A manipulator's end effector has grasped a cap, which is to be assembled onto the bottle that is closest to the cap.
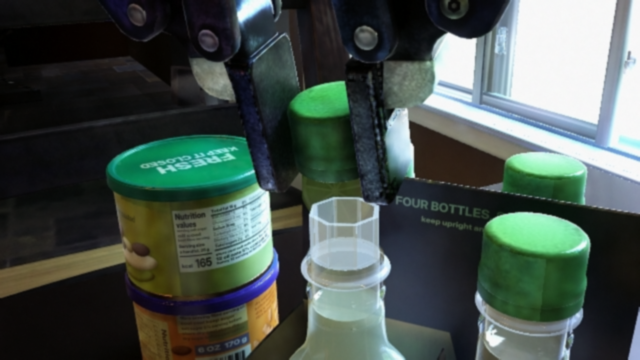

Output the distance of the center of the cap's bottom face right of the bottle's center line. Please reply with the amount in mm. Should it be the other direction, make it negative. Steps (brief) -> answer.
Lower end at (342, 157), bottle at (344, 210)
Gap along the axis ≈ 16.1 mm
Pushed straight on, it lands at (343, 210)
Its miss has a component of 1.2 px left
Scale that way ≈ 3.52 px/mm
Offset = 1.2 / 3.52 = 0.3 mm
Final answer: -0.3
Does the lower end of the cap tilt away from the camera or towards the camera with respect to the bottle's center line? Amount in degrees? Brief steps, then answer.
If it were straight, the cap would be seen about 71° from end-on
It's seen about 60° from end-on
Its top leans 71 - 60 = 11° towards the camera, so its lower end points away from the camera
Final answer: Away, 11 deg
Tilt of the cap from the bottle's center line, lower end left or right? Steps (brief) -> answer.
Lower end at (342, 157)
10 mm back along its center line: (337, 124)
If it were straight, that would be at (341, 122)
The difference has a component of 4.4 px left
At about 3.75 px/mm, that's 4.4 / 3.75 = 1.2 mm
Its top leans asin(1.2 / 10) = 7° that way, so its lower end points right
Final answer: Right
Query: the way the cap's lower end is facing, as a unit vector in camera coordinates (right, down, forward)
[0.15, 0.84, 0.52]
